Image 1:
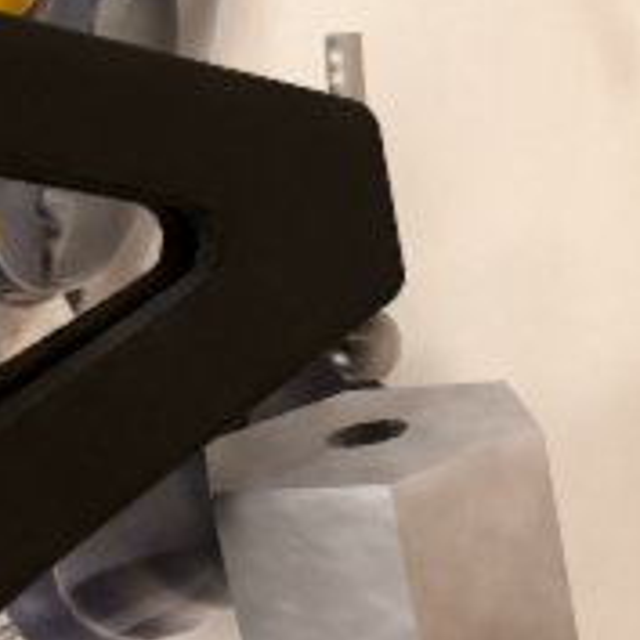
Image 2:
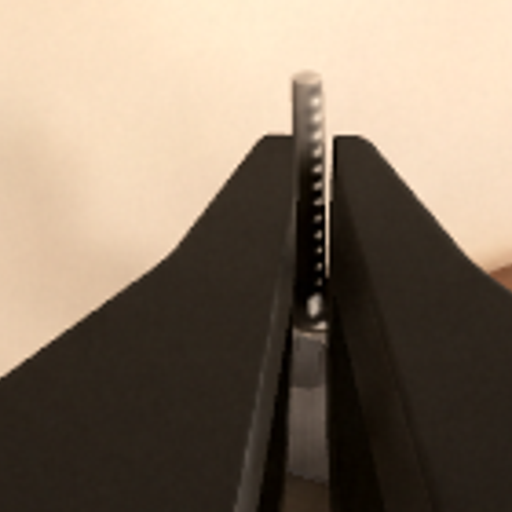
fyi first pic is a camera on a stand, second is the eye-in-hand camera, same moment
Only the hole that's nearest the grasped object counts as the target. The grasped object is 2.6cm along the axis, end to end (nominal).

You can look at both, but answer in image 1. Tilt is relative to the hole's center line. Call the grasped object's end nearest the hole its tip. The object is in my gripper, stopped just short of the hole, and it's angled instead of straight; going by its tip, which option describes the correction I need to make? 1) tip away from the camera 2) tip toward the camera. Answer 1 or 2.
1
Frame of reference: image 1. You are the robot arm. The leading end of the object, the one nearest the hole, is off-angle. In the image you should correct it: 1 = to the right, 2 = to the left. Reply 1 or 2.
1
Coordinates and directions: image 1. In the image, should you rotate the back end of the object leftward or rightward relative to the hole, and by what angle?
Leftward, 7°
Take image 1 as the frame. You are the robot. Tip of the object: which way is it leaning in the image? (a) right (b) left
b
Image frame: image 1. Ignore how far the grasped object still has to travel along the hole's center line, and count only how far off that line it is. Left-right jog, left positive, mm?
0.8 mm
